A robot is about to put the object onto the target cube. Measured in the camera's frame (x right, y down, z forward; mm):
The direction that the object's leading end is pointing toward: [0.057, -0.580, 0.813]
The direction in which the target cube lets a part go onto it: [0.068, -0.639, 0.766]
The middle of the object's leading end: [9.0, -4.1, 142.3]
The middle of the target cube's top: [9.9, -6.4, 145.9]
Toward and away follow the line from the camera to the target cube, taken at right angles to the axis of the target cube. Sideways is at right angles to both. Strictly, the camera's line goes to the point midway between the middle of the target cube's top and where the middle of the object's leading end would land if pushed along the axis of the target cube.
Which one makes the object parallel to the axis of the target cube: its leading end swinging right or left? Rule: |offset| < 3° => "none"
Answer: none
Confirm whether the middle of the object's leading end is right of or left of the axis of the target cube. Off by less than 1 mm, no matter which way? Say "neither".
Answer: neither
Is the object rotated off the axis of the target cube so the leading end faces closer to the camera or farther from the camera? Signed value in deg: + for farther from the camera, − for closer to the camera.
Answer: 4
